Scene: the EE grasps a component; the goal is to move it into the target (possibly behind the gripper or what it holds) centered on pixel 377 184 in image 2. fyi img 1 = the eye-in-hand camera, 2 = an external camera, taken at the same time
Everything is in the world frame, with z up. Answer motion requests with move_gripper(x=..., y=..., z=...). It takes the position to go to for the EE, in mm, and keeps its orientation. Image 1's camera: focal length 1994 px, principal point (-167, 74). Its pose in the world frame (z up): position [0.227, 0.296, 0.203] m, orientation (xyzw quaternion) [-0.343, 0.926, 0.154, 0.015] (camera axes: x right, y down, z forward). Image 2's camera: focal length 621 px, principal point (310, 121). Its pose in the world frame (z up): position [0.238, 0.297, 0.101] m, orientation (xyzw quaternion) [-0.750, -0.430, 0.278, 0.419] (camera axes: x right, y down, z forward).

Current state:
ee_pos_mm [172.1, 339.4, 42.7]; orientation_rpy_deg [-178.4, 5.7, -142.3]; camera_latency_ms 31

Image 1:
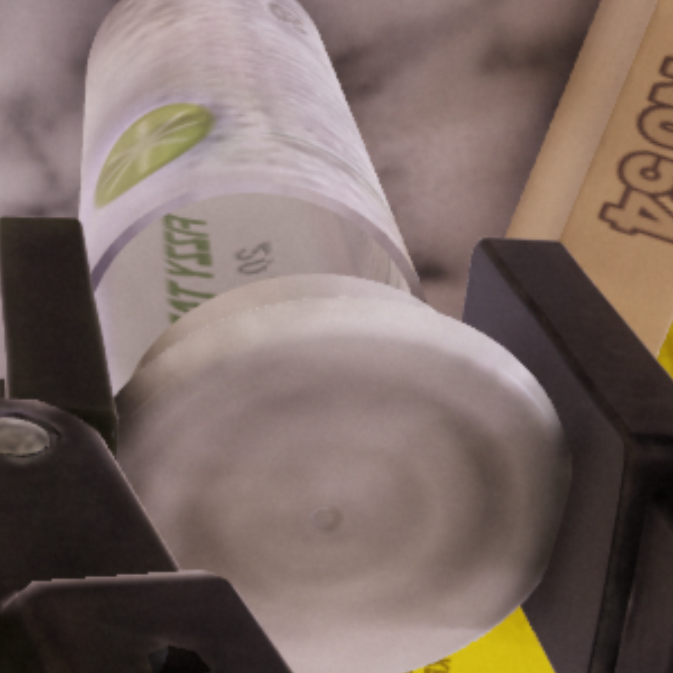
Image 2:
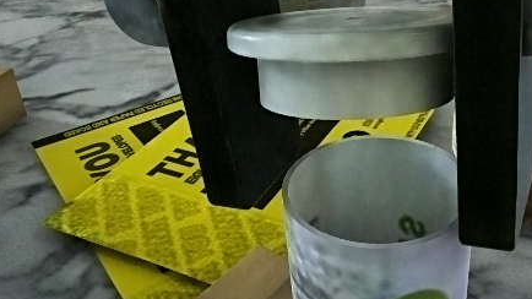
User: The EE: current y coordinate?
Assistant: 339.4

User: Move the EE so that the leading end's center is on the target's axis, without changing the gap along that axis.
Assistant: move_gripper(x=173.4, y=342.0, z=42.7)

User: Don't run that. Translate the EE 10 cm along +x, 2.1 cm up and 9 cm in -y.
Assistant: move_gripper(x=272.1, y=249.4, z=63.7)
